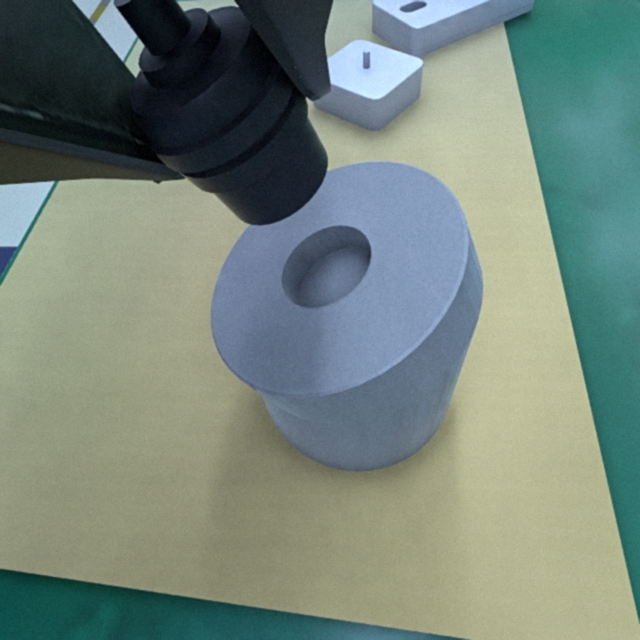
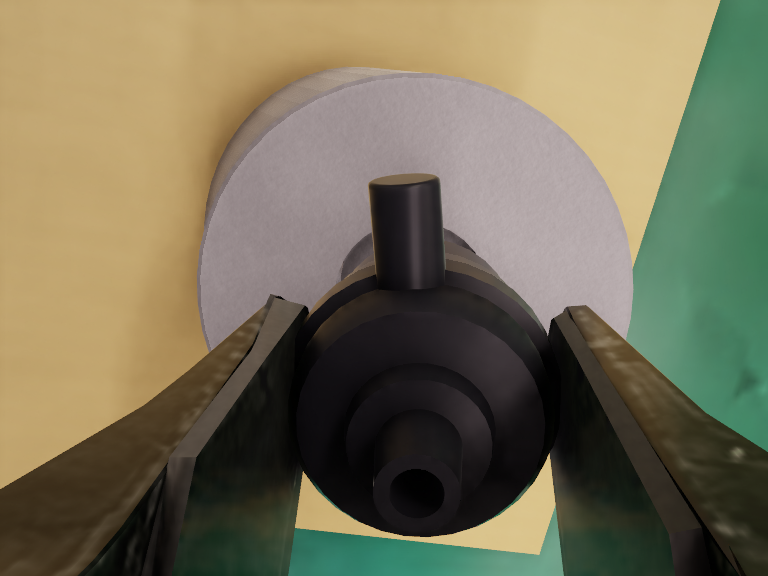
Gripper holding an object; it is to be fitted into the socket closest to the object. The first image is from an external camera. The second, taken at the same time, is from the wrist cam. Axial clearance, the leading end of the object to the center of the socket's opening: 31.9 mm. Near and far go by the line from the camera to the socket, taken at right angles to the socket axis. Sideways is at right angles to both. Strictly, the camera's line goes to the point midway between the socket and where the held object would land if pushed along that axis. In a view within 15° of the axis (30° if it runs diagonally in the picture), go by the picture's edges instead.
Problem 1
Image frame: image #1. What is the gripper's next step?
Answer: Swing the object's rear end 3 degrees to the far side, pivoting on its leading end. Shift the object 3.6 mm left and 2.7 mm to the near side. Then guide it straight in.

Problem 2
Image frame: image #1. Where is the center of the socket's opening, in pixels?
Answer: (324, 264)

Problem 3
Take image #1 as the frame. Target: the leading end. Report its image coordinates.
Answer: (278, 179)

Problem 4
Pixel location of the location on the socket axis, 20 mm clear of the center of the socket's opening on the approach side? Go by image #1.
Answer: (293, 223)

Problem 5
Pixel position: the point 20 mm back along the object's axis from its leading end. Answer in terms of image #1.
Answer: (233, 120)

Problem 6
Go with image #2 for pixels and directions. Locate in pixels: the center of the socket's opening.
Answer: (411, 297)

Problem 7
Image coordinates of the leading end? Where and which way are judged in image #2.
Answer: (424, 326)

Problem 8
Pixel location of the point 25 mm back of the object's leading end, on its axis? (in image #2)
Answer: (421, 391)

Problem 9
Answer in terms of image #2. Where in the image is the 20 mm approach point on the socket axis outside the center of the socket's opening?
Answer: (409, 326)

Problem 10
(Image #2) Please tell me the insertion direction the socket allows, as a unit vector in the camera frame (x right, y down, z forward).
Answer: [0.06, -0.24, 0.97]

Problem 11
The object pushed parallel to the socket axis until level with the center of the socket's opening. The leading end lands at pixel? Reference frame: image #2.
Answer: (425, 279)

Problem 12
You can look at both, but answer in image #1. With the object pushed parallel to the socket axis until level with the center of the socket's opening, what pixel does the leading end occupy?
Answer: (330, 252)

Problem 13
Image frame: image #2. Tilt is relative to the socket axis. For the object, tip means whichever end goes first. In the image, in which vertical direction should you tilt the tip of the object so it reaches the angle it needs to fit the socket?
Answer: Down
